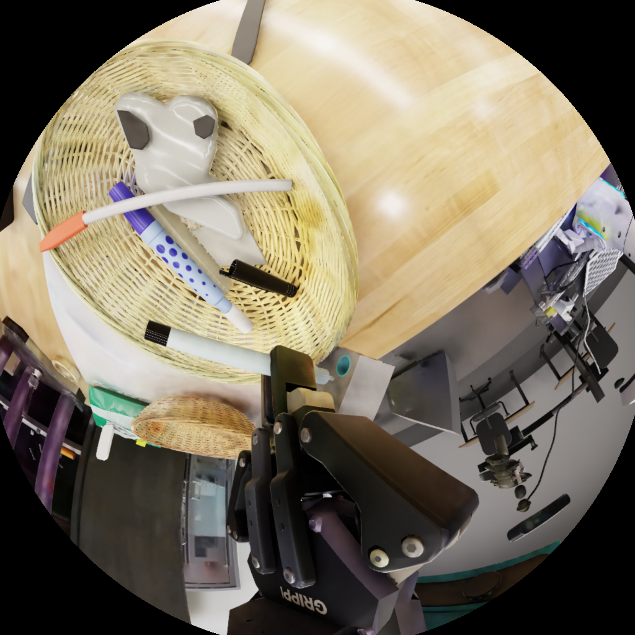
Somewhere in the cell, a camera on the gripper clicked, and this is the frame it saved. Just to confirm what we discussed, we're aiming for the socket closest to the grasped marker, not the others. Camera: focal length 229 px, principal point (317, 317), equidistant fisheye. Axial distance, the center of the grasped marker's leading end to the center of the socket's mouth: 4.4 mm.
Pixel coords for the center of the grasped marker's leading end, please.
(334, 378)
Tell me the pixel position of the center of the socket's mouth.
(343, 365)
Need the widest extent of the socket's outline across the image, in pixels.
19
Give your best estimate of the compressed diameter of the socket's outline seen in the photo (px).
11
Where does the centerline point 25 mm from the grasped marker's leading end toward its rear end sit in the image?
(301, 372)
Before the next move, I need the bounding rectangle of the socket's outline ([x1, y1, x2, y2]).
[337, 356, 349, 375]
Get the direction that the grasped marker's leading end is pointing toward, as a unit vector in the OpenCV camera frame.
[0.78, 0.31, 0.55]
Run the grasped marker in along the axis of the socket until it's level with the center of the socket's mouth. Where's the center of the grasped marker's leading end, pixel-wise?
(339, 380)
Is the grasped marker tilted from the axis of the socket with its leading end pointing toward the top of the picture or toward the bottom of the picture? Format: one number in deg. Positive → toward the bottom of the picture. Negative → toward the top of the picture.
-2.1
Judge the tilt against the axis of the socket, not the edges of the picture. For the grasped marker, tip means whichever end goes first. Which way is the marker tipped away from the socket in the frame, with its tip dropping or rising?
rising
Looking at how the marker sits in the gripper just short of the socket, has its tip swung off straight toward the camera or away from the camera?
Its tip has swung 7.0° away from the camera.
